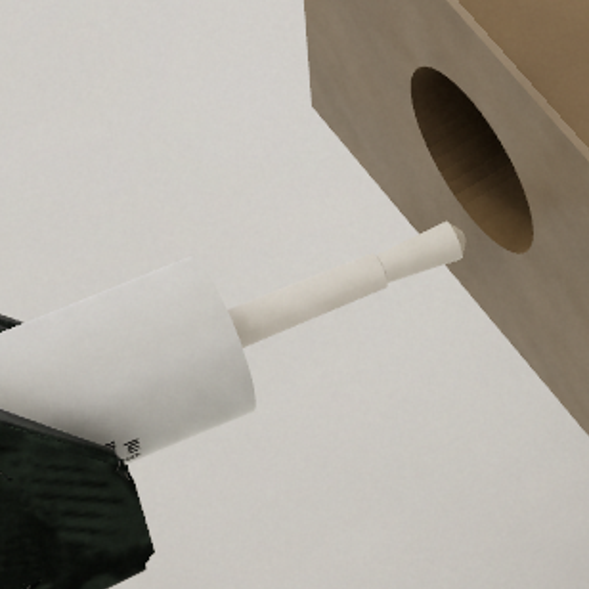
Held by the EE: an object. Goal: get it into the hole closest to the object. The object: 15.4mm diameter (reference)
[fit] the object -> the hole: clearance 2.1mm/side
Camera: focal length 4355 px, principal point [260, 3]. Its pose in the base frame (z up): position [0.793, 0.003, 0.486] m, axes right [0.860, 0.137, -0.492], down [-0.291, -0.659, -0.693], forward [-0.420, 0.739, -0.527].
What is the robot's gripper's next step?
Swing the object's rear end 8 deg toward the bottom of the picture and 4 deg toward the viewer, pivoting on its leading end. Shift the object 5.7 mm toward the top of the picture and 6.7 mm toward the viewer. Then guide it straight in.

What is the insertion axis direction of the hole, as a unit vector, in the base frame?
[0.73, 0.64, -0.24]

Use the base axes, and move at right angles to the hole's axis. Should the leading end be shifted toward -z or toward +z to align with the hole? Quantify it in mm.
+z, 8.2 mm

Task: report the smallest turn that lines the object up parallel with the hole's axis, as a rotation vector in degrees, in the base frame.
[4, -2, 8]

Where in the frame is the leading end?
[463, 236]

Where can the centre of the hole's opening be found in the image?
[471, 160]

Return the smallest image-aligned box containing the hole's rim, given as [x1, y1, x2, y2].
[410, 66, 533, 253]

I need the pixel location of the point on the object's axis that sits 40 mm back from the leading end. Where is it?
[69, 396]

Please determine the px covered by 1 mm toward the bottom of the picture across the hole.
10.9

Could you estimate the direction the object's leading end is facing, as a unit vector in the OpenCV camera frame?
[0.91, -0.35, 0.22]

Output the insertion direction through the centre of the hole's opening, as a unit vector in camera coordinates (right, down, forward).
[0.83, -0.47, 0.29]

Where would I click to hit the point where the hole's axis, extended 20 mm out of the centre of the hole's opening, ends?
[290, 265]

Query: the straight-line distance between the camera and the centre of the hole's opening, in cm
40.2 cm

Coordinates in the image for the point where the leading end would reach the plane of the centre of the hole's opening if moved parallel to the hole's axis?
[482, 224]
